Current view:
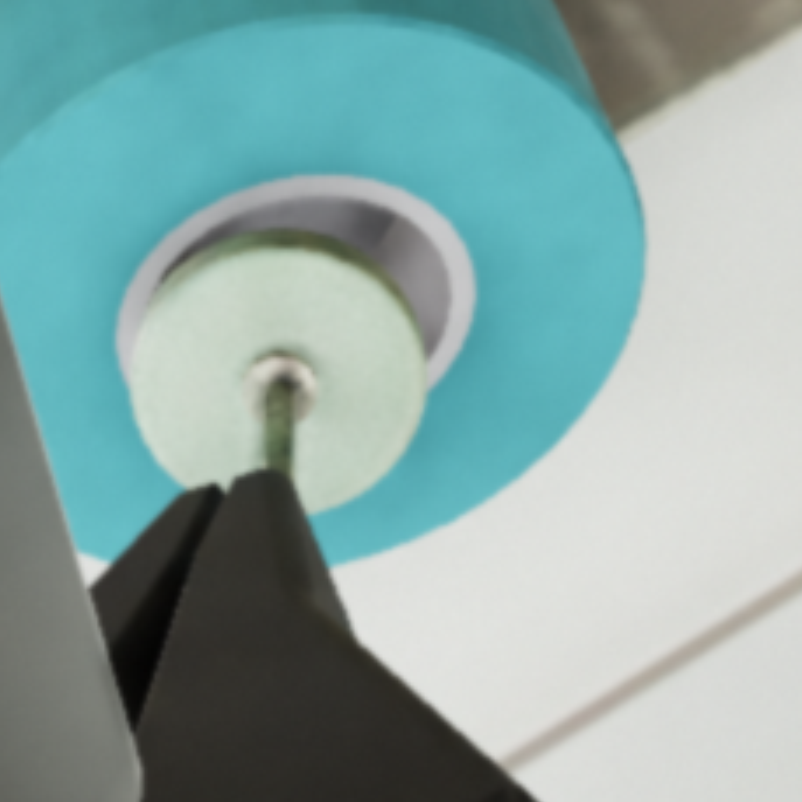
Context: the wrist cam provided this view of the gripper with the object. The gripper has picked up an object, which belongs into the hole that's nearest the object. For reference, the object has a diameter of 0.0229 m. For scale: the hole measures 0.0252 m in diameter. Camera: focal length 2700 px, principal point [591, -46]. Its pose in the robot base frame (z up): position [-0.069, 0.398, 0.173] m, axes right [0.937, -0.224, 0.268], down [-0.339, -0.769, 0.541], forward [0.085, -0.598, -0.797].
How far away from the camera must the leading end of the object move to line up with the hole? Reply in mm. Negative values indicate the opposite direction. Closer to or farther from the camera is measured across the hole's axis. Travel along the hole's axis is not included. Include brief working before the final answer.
Leading end at [279, 361], hole at [298, 319]
Gap along the axis ≈ 4.5 mm
Pushed straight in, it lands at [269, 324]
Its miss has a component of 3.9 px toward the camera
Scale that way ≈ 9.26 px/mm
Offset = 3.9 / 9.26 = 0.4 mm
Final answer: 0.4
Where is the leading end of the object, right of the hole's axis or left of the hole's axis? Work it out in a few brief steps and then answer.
Leading end at [279, 361], hole at [298, 319]
Gap along the axis ≈ 4.5 mm
Pushed straight in, it lands at [269, 324]
Its miss has a component of 29.3 px left
Scale that way ≈ 12.55 px/mm
Offset = 29.3 / 12.55 = 2.3 mm
Final answer: Left
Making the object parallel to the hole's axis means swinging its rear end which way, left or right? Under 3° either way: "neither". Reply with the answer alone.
Right
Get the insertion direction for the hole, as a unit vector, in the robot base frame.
[0.00, 0.00, -1.00]
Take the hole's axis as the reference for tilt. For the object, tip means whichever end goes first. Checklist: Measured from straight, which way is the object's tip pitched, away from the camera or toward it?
The tip is pitched 21° away from the camera.
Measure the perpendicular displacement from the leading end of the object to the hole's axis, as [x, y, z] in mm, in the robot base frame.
[2.3, -0.7, 0.0]
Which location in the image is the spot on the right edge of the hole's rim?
[450, 276]
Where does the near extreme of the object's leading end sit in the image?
[248, 227]
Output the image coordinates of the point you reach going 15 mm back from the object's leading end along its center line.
[278, 442]
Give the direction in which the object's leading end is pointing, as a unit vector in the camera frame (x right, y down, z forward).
[-0.11, -0.25, 0.96]
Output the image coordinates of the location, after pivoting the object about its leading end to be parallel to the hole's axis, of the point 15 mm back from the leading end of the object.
[315, 494]
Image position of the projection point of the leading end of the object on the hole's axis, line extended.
[309, 357]
